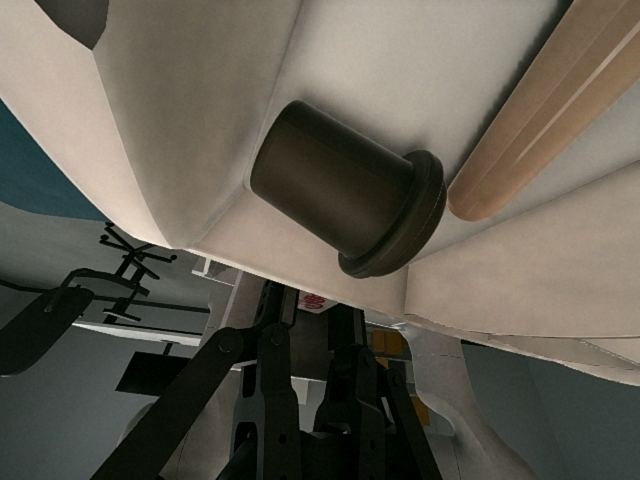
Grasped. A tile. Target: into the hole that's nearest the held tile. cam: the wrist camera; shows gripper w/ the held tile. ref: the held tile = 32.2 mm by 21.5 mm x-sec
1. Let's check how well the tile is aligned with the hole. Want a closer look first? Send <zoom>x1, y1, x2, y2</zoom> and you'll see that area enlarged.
<zoom>230, 240, 340, 350</zoom>
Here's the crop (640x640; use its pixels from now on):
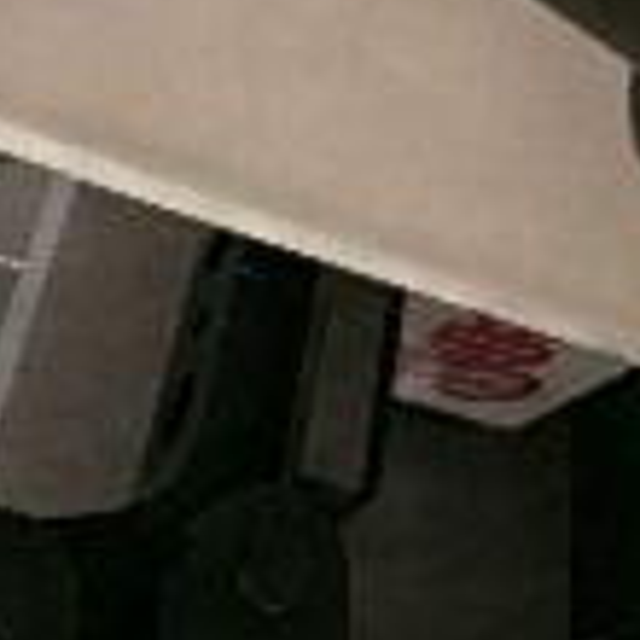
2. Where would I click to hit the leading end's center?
(403, 310)
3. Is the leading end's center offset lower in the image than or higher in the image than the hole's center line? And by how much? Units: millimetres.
lower, 1 mm
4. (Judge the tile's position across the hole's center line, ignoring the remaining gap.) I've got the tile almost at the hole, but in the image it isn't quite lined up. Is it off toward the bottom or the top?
bottom
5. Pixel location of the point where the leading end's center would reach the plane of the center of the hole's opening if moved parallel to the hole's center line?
(396, 315)
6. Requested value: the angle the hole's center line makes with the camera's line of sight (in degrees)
28°
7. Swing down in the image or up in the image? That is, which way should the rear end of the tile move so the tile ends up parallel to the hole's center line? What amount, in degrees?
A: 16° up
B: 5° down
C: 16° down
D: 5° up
B
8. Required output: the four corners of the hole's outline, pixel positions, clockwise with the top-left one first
(286, 170), (542, 250), (522, 442), (240, 371)
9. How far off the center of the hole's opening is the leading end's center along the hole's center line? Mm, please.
2 mm
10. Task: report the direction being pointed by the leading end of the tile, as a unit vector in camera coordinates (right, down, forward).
[-0.54, 0.51, 0.67]
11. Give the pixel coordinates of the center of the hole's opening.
(403, 306)
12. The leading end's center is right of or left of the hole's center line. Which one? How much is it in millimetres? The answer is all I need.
left, 1 mm
